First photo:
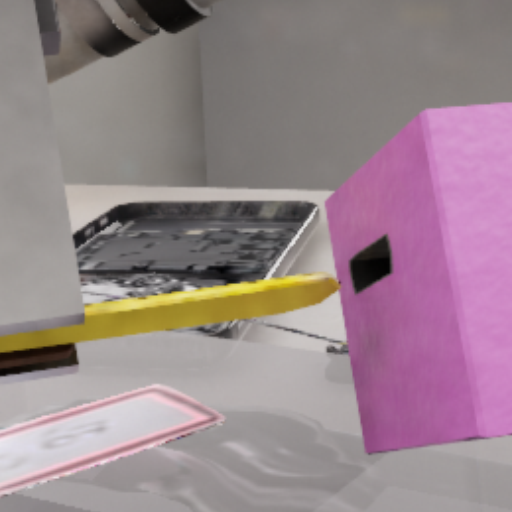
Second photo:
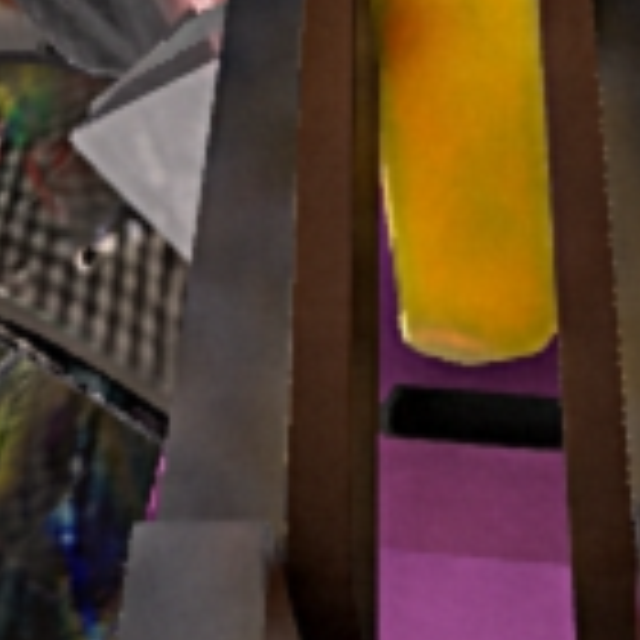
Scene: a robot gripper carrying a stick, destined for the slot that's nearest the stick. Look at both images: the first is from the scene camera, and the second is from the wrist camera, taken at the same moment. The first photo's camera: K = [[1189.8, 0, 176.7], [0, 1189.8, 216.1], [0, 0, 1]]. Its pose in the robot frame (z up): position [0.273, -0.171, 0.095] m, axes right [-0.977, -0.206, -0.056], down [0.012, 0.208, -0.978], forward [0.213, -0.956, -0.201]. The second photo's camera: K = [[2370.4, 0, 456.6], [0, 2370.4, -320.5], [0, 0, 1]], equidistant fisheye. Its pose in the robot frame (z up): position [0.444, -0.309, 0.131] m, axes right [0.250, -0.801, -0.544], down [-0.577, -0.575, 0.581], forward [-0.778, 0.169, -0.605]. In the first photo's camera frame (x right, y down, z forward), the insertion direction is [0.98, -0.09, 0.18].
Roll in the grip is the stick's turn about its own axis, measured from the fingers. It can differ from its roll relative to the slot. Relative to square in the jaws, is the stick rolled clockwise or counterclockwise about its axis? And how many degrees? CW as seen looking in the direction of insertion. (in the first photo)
Clockwise, 2°
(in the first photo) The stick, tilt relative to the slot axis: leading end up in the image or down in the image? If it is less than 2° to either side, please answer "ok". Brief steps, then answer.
Leading end at (339, 287)
20 mm back along its center line: (177, 307)
If it were straight, that would be at (177, 304)
The difference has a component of 2.7 px down in the image
At about 8.48 px/mm, that's 2.7 / 8.48 = 0.3 mm
Its tail end leans asin(0.3 / 20) = 1° that way, so its leading end points up in the image
Final answer: ok
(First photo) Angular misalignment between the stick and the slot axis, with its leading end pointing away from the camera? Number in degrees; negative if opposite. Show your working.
If it were straight, the stick would be seen about 72° from end-on
It's seen about 73° from end-on
Its tail end leans 73 - 72 = 1° away from the camera, so its leading end points towards the camera
Final answer: -1
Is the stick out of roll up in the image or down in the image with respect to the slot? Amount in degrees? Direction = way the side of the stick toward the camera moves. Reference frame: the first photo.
Up, 8°
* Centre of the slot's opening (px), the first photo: (370, 265)
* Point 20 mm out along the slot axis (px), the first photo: (210, 281)
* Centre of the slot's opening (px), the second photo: (488, 419)
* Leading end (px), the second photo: (486, 360)
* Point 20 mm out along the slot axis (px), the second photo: (467, 266)
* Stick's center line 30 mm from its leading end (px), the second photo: (456, 100)
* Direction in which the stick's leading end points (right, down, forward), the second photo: [0.07, 0.76, 0.64]
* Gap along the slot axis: 4.4 mm
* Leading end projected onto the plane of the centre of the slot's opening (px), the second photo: (490, 392)
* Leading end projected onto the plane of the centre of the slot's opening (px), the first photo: (373, 283)
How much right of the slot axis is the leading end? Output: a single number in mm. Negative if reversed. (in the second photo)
0.4
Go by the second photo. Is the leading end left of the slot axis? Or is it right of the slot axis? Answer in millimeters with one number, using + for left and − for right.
-0.4
